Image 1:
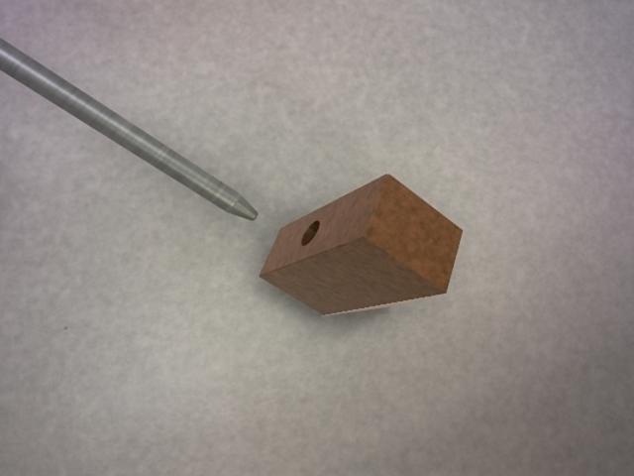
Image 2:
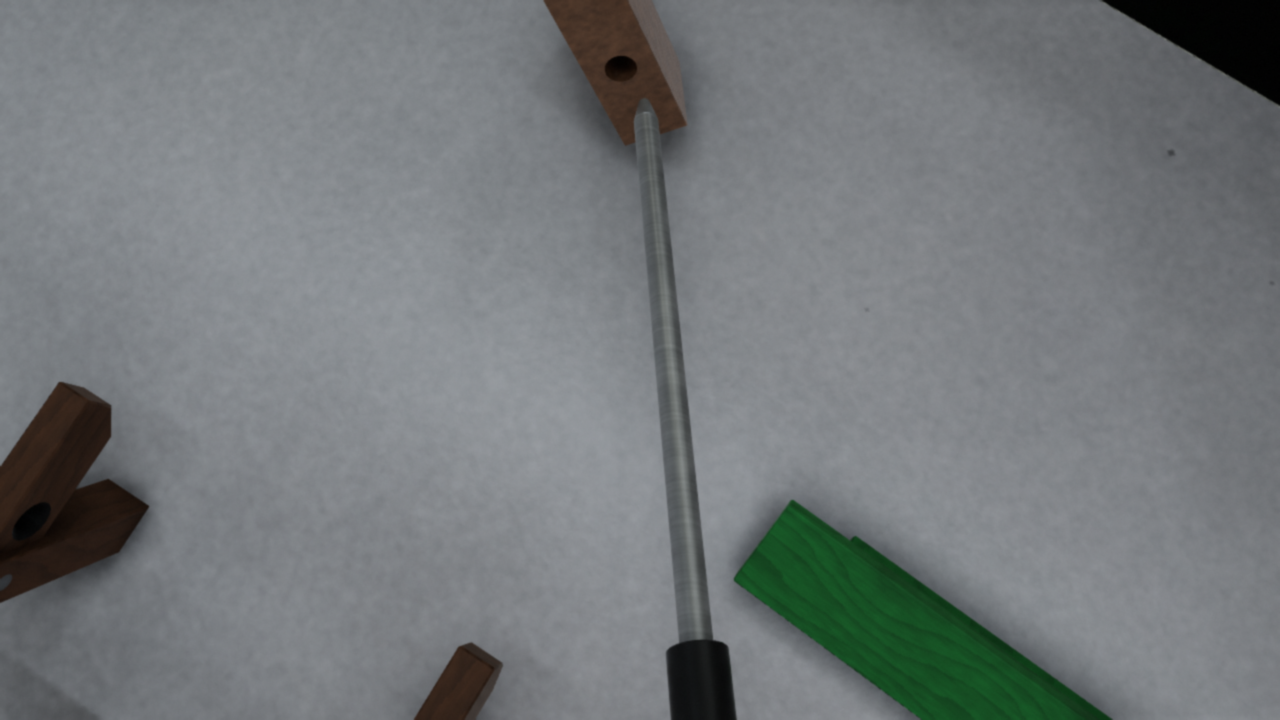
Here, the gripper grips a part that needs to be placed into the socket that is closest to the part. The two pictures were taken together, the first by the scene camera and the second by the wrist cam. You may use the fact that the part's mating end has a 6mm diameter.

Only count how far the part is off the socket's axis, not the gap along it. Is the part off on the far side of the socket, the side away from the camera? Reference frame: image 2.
No

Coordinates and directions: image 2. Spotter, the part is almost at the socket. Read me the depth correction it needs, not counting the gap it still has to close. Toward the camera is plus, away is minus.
-4 mm

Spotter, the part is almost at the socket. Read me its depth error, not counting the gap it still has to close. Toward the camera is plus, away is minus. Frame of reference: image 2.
+4 mm

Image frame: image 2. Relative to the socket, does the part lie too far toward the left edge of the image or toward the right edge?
It lies too far toward the right edge.
